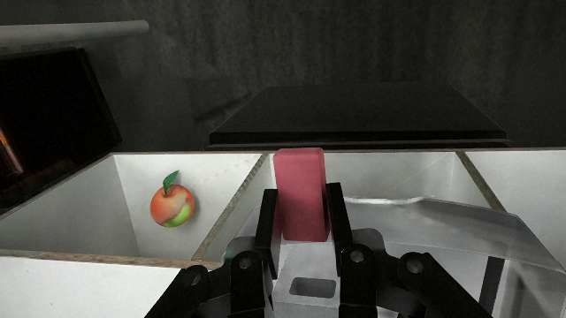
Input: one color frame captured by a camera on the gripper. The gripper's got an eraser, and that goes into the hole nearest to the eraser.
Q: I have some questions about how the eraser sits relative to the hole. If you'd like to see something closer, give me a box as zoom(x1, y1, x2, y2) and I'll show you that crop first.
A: zoom(140, 18, 440, 318)
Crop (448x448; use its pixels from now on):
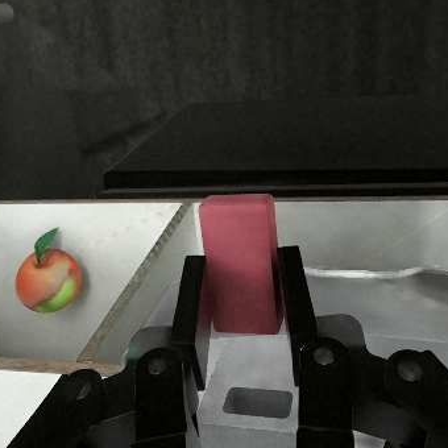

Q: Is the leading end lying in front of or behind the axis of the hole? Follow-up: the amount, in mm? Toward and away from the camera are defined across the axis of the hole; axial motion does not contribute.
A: 6.6 mm in front

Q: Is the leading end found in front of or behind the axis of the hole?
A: in front

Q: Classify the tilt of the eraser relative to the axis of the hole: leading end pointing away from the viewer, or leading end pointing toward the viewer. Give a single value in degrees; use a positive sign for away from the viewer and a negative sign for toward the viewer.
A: -4

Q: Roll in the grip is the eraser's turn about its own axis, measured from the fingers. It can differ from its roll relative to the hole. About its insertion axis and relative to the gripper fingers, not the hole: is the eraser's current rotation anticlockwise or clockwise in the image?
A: clockwise

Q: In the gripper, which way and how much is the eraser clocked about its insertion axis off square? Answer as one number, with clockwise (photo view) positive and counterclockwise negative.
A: 12°
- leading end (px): (249, 326)
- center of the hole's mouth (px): (258, 402)
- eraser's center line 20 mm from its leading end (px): (243, 270)
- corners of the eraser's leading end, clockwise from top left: (222, 317), (285, 319), (279, 337), (213, 334)
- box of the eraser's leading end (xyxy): [213, 317, 285, 337]
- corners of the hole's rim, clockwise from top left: (229, 386), (294, 391), (289, 419), (220, 412)
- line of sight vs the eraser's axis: 61°
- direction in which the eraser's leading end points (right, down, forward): [0.12, 0.95, 0.29]
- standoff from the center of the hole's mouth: 36.5 mm
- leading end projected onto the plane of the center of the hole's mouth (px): (258, 415)
